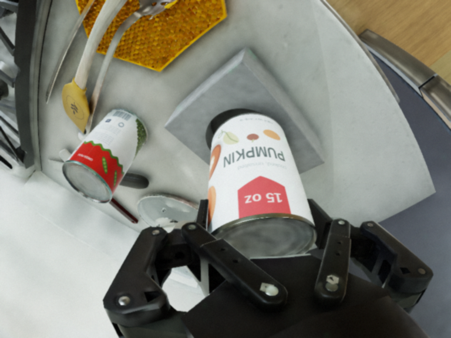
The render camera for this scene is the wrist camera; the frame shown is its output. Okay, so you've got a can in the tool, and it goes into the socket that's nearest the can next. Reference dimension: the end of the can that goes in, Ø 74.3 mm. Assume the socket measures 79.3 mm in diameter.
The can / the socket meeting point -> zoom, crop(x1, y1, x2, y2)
crop(150, 60, 390, 300)
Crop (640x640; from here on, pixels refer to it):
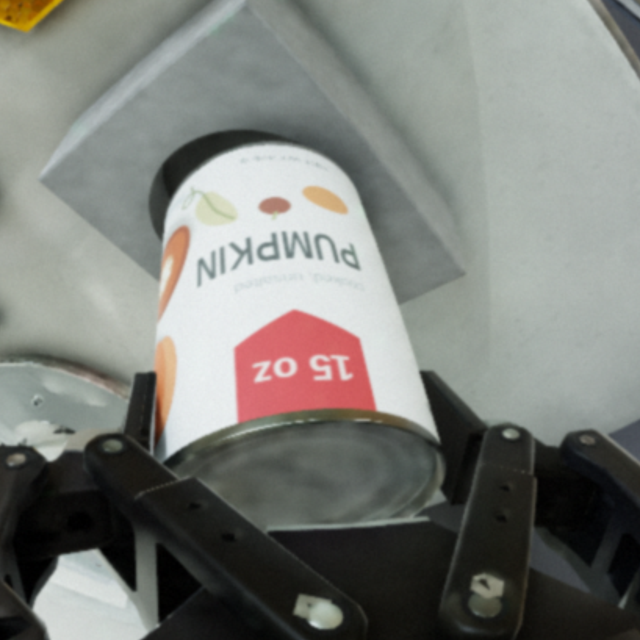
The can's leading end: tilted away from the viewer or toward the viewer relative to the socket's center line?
away
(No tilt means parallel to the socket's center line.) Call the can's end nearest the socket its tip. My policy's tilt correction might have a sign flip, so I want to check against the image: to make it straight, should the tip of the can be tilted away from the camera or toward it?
The tip should be tilted toward the camera.
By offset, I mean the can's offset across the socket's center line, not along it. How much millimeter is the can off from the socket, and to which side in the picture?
7 mm to the right
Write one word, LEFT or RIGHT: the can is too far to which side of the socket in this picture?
RIGHT
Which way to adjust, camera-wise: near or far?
Far.
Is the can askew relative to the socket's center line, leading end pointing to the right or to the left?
left
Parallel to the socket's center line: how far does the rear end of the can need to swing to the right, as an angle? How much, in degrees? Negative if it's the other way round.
-10
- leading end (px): (263, 226)
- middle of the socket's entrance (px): (246, 216)
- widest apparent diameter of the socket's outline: 199 px
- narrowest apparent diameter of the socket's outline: 156 px
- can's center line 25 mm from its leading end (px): (270, 270)
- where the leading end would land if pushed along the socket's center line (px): (266, 209)
